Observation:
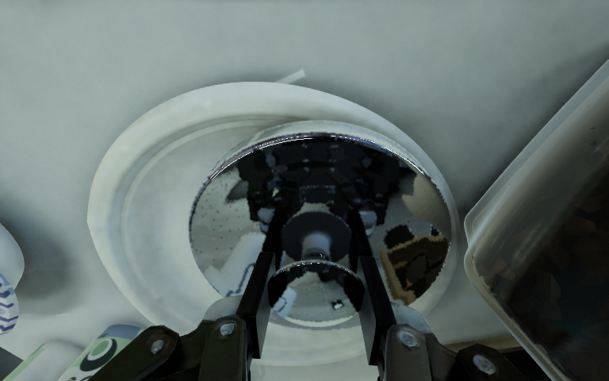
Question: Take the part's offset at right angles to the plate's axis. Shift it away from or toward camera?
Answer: Away

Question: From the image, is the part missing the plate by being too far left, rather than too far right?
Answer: No

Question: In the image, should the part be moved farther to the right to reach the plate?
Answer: No
